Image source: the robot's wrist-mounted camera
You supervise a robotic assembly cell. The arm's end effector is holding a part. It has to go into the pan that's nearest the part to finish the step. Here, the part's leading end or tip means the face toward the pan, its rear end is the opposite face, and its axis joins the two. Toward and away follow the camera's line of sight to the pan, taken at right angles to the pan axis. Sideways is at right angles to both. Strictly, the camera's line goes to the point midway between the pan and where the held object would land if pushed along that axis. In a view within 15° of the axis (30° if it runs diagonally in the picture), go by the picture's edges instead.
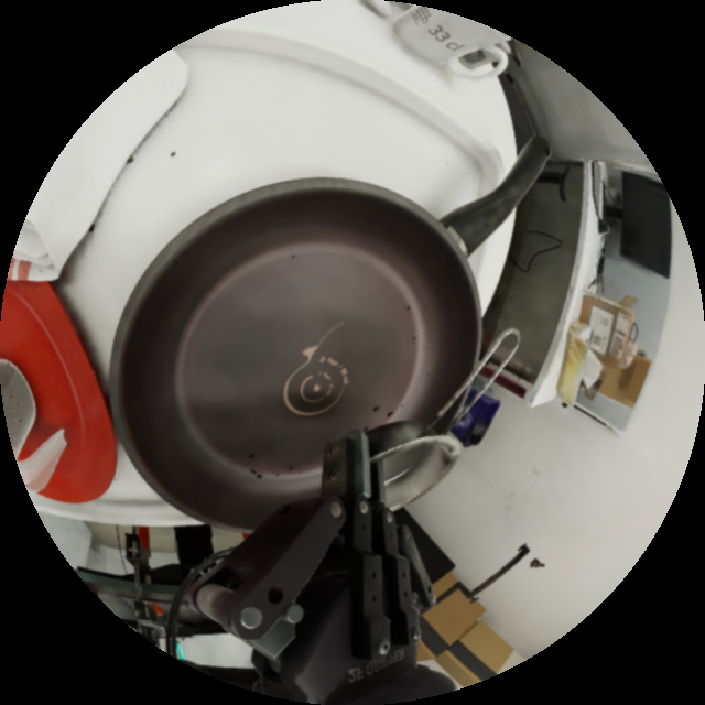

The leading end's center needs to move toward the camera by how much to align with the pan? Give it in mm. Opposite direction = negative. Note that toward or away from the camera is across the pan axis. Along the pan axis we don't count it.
+22.5
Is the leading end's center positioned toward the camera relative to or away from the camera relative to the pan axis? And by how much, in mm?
Away, 22.5 mm
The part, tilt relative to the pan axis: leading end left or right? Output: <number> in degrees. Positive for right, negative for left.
+12
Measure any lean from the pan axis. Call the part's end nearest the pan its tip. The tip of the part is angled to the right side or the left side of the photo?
It is angled to the right side.
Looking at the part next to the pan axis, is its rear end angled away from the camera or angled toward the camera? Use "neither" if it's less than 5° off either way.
neither
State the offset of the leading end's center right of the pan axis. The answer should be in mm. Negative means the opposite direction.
+2.8
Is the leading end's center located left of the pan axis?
No
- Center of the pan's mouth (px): [346, 423]
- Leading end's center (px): [380, 459]
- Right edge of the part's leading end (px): [429, 430]
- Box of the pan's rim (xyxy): [120, 190, 478, 532]
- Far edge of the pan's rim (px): [398, 484]
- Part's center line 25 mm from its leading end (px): [394, 487]
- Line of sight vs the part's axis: 61°
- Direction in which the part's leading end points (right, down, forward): [-0.31, -0.50, 0.81]
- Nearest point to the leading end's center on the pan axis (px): [366, 448]
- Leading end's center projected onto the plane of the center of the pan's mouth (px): [361, 436]
